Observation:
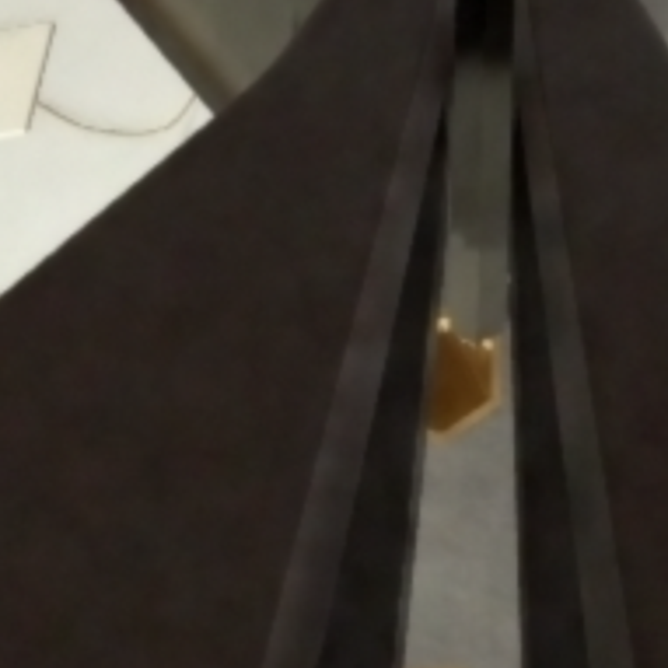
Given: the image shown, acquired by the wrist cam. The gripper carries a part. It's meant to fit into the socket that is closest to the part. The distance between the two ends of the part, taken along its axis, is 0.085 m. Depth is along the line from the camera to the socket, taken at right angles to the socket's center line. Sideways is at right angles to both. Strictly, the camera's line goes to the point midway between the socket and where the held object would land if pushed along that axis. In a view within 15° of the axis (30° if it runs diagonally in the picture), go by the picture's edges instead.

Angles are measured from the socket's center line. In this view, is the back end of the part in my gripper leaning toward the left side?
No
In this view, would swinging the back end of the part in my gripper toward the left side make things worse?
No
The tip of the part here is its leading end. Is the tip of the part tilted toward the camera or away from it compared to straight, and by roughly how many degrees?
Toward the camera, 5°
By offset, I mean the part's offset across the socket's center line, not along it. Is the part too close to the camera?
No.
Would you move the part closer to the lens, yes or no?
Yes
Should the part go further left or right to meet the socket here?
left
